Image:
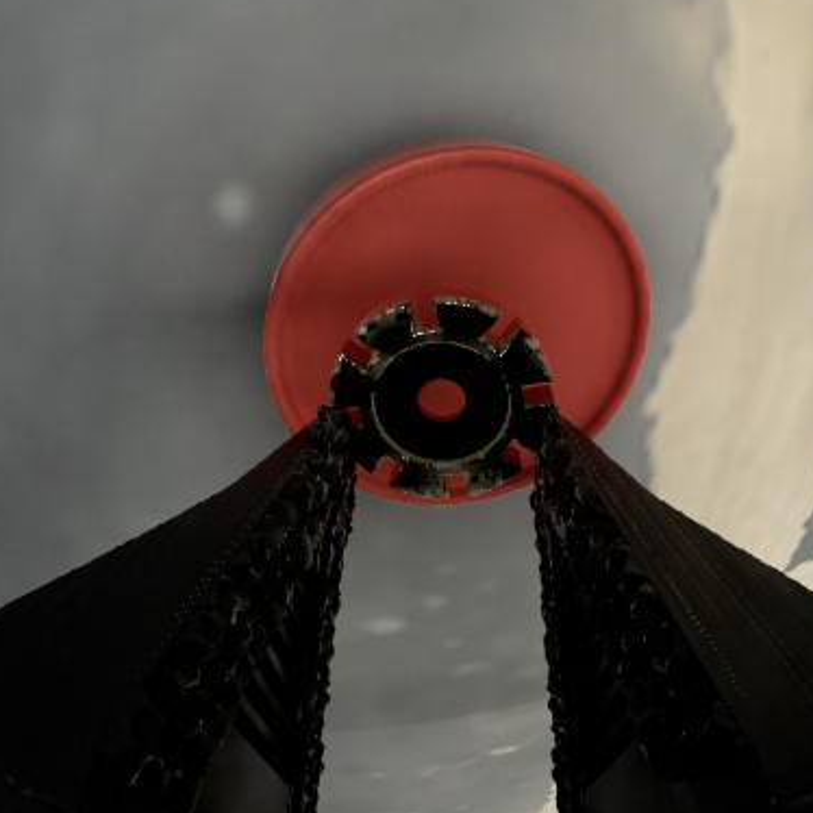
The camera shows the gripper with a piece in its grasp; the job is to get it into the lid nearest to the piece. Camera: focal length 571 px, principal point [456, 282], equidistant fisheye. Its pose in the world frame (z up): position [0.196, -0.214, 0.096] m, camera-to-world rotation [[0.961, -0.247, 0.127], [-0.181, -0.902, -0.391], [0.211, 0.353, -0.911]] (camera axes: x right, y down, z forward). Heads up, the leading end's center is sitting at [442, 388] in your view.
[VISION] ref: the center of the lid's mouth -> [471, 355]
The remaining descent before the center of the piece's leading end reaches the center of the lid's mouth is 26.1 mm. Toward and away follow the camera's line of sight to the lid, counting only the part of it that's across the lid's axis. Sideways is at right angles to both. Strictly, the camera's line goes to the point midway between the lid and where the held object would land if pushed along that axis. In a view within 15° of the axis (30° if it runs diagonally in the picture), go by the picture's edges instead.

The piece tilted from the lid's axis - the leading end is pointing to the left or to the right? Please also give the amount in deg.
10° right
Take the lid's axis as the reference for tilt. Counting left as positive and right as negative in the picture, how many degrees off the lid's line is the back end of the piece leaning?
10°
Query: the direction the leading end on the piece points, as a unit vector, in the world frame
[0.20, -0.15, -0.97]
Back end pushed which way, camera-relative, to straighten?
Away from the camera.
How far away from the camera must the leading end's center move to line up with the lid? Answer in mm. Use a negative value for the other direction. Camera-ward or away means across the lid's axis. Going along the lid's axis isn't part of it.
+12.0
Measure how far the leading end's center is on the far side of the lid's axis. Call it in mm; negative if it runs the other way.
-12.0
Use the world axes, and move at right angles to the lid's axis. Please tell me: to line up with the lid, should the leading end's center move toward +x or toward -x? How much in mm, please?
9.8 mm +x
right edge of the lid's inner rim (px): [639, 278]
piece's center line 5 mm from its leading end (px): [441, 401]
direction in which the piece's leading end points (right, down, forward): [0.01, -0.26, 0.97]
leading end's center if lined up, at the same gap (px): [504, 420]
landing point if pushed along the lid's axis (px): [419, 325]
